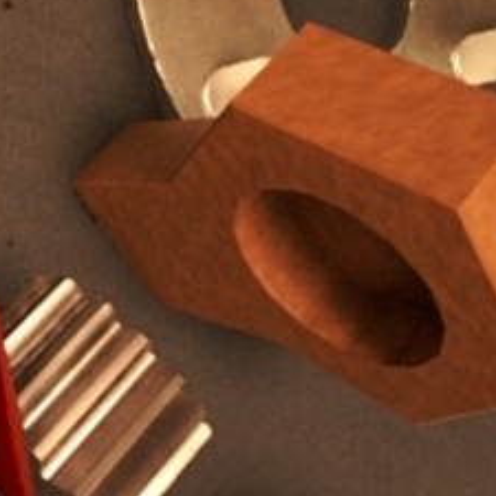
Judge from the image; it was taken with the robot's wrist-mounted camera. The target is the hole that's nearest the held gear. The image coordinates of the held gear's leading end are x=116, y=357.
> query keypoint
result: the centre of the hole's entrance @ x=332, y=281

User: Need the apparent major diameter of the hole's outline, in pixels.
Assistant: 247 px
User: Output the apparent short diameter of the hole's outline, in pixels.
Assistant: 118 px
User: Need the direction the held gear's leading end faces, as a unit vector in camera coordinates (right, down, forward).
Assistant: [0.65, -0.66, 0.37]
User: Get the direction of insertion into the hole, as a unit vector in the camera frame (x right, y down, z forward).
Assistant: [0.65, -0.66, 0.37]
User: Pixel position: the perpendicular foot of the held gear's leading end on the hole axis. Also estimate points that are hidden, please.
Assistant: x=214, y=424
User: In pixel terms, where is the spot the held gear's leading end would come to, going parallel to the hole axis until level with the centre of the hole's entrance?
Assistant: x=233, y=228
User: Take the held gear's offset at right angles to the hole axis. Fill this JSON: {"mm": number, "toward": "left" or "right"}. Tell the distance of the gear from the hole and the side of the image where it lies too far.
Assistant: {"mm": 19.8, "toward": "left"}
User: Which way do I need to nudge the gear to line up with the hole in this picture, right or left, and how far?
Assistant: Right, 19.8 mm
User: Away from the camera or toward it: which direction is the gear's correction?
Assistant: Toward the camera.
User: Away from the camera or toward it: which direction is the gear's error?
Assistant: Away from the camera.
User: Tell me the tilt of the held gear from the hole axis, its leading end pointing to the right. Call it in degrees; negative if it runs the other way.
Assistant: -0.1
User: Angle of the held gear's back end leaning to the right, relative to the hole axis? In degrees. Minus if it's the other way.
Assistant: 0.1
